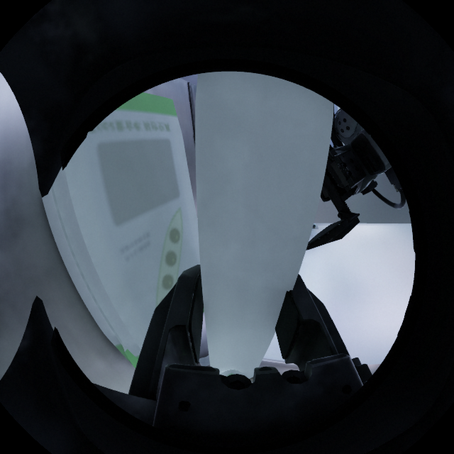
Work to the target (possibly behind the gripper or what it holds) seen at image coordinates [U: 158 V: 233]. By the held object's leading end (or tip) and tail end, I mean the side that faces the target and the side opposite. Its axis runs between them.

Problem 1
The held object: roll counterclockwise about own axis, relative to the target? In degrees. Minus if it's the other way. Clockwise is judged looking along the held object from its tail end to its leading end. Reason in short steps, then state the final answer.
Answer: Across its leading end, its midline runs from x=213, y=85 to x=214, y=313
Matched to the target, that would run from x=215, y=91 to x=213, y=324
So it's rolled about 9° counterclockwise
=> 9

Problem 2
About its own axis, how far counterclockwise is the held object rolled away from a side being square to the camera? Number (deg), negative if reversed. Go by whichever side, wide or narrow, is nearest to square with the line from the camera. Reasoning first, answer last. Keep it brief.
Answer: Across its leading end, its midline runs from x=213, y=85 to x=214, y=313
Square to the camera, that would run from x=217, y=114 to x=211, y=353
So it's rolled about 33° counterclockwise
=> 33

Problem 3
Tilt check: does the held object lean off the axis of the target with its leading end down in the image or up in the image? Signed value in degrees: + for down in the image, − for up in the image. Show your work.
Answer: Leading end at x=212, y=233
30 mm back along its center line: x=256, y=235
If it were straight, that would be at x=255, y=234
The difference has a component of 0.5 px down in the image
At about 1.53 px/mm, that's 0.5 / 1.53 = 0.3 mm
Its tail end leans asin(0.3 / 30) = 1° that way, so its leading end points up in the image
=> -1

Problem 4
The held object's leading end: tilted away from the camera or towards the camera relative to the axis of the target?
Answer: towards

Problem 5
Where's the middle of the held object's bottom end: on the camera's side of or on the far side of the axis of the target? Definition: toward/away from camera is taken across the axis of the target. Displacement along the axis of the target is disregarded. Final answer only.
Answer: camera's side

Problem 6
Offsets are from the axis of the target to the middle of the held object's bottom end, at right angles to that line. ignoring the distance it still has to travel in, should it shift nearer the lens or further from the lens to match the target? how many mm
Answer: further from the lens, 7.2 mm

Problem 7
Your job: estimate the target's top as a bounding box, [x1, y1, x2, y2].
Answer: [59, 128, 210, 358]

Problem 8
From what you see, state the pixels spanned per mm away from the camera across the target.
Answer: 0.8

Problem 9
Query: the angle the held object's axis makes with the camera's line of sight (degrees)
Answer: 87

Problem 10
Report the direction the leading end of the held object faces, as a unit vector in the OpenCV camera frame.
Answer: [-1.00, -0.03, -0.01]

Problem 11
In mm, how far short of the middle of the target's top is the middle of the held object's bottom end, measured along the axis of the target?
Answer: 56.1 mm

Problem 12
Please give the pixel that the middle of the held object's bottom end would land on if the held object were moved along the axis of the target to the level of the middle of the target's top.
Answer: x=152, y=232

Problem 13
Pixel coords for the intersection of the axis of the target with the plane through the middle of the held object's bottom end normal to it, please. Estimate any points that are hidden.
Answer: x=217, y=234
